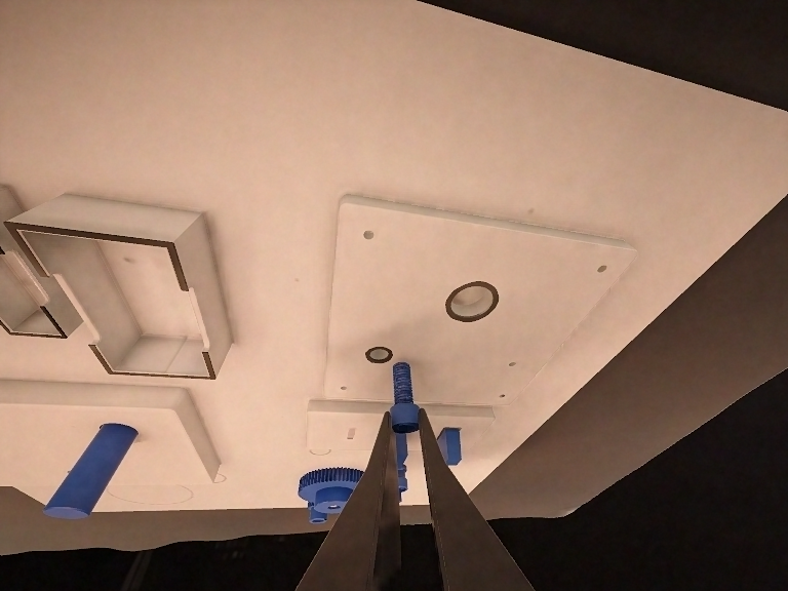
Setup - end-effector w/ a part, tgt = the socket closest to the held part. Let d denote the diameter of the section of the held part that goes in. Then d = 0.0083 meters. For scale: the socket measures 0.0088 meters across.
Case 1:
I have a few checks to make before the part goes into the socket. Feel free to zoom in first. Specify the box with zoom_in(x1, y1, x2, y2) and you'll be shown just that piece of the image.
zoom_in(350, 320, 460, 430)
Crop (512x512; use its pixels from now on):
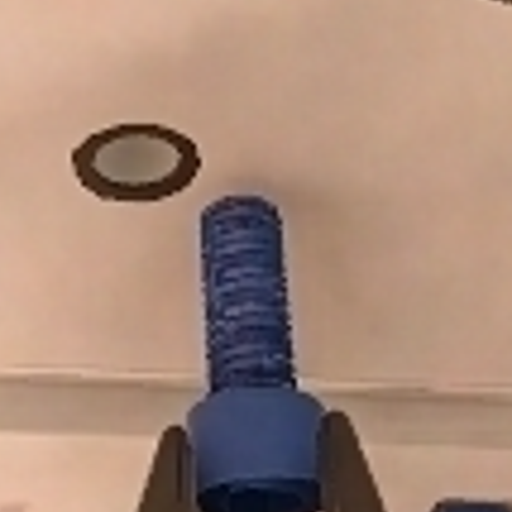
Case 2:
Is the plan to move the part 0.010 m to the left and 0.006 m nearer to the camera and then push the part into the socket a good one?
No. Tilt the part's rear end 6 deg nearer to the camera, pivoting on its leading end. Then make that move, and guide it straight in.
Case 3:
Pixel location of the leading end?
(240, 216)
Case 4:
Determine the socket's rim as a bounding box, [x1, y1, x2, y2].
[93, 135, 180, 191]
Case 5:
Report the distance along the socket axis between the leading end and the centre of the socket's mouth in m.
0.003 m
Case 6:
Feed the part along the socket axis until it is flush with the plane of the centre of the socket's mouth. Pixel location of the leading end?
(237, 192)
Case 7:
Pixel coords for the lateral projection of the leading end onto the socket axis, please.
(137, 188)
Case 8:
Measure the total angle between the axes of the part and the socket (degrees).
6 deg
